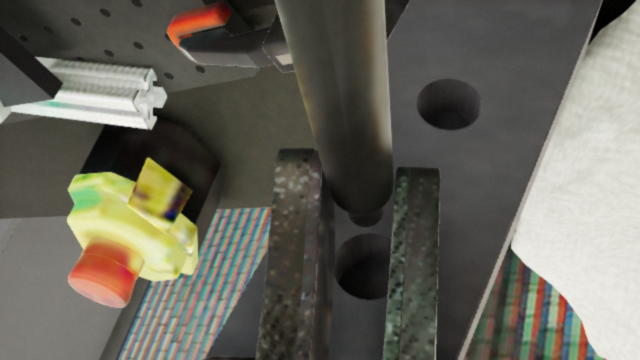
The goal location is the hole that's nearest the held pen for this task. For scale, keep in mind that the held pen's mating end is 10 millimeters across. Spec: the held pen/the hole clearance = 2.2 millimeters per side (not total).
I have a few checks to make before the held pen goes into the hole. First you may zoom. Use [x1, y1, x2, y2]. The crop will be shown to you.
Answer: [180, 0, 540, 360]
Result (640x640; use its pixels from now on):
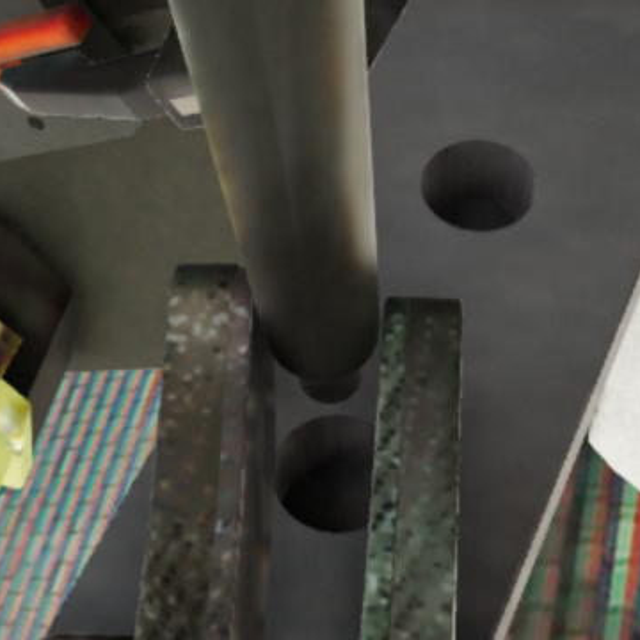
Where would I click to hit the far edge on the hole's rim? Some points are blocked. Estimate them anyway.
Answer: (333, 414)
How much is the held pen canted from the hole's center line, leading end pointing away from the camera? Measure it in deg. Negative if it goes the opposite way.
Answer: 10
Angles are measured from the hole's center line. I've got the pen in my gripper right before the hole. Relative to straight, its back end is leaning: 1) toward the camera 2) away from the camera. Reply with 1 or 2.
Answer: 1
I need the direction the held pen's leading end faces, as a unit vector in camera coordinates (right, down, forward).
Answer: [0.11, 0.36, 0.93]
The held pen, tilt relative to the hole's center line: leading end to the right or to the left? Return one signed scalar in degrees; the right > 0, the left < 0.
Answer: 2
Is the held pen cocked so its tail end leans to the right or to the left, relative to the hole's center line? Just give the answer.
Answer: left
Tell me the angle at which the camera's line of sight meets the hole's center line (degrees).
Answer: 25 degrees
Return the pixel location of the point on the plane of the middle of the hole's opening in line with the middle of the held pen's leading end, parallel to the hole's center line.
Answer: (336, 473)
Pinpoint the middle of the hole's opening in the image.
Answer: (336, 472)
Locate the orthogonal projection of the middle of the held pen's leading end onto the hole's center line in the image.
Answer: (330, 372)
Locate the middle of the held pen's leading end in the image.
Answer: (329, 374)
